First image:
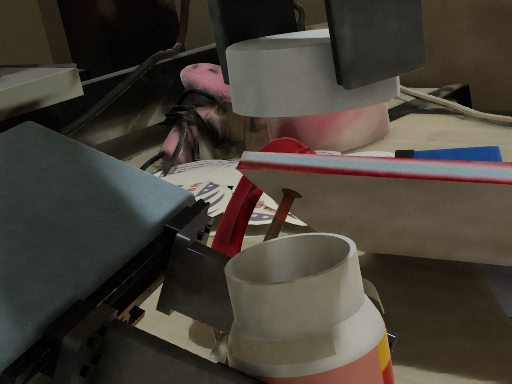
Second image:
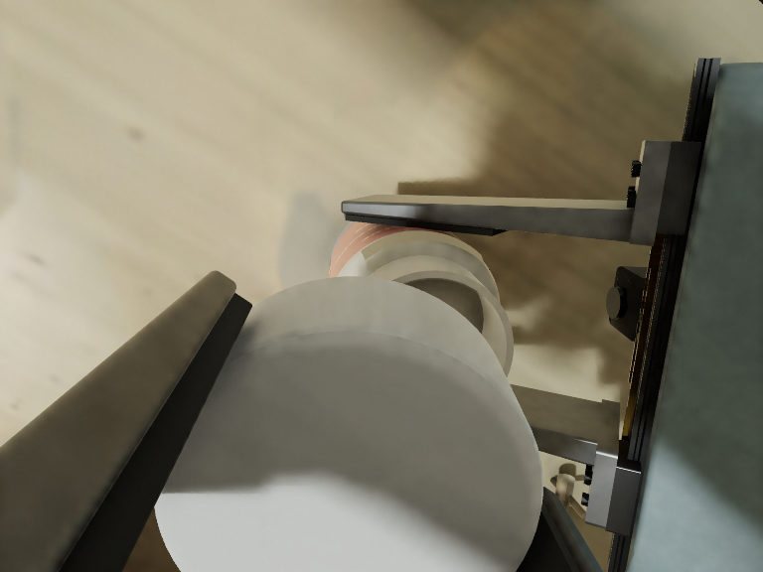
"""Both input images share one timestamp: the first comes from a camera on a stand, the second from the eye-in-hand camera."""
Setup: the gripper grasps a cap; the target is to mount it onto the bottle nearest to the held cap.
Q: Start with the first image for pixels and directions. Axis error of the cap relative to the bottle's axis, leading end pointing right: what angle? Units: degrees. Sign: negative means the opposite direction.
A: -5

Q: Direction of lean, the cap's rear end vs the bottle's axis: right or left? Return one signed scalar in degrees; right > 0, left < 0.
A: 5

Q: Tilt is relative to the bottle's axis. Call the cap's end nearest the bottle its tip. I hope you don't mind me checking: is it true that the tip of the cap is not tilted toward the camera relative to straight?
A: No

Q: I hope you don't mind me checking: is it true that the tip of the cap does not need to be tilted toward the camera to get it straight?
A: Yes

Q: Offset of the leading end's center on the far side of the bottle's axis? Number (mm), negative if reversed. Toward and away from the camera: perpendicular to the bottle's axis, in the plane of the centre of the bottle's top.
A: -17.0

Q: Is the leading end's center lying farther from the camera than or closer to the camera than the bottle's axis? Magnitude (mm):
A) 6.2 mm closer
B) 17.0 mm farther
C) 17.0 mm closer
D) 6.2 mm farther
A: C
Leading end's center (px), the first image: (316, 100)
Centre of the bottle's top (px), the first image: (289, 256)
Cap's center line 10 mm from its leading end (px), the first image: (312, 68)
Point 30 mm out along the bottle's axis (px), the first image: (272, 175)
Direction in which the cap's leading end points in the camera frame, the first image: [0.11, 0.96, 0.24]
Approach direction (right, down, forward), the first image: [0.20, 0.94, 0.27]
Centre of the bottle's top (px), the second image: (430, 354)
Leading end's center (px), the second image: (353, 426)
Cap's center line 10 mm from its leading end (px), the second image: (351, 463)
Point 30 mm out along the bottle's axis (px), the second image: (453, 406)
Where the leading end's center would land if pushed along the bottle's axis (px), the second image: (345, 319)
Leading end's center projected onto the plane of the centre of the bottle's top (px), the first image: (346, 263)
